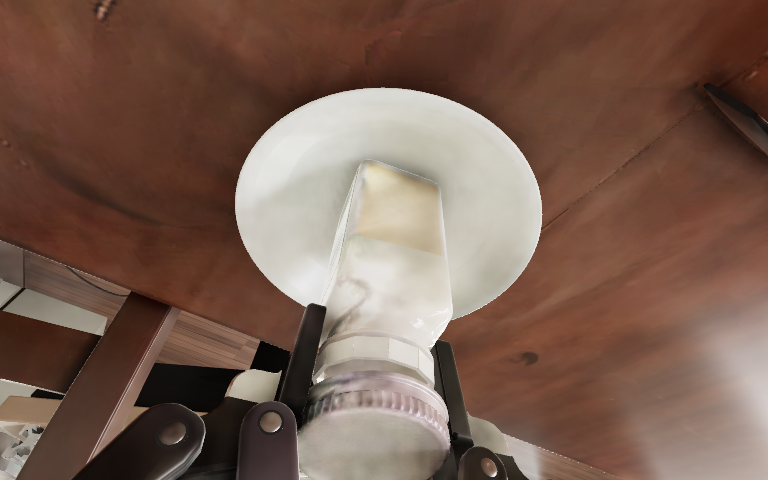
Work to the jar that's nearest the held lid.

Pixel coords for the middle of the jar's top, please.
(373,389)
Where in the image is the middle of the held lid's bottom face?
(370,419)
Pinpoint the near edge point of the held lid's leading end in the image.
(374,368)
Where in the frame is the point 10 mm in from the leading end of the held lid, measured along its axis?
(370,455)
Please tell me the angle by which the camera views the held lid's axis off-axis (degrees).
59 degrees
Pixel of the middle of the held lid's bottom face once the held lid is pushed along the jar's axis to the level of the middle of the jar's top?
(373,385)
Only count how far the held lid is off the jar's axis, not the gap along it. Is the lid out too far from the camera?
No
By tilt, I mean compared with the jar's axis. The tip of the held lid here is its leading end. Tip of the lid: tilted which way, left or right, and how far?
4° to the left
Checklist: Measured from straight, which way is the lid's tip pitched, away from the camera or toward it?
The tip is pitched 9° away from the camera.
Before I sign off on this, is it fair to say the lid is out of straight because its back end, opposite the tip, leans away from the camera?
No
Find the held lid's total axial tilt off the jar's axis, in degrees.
10 degrees
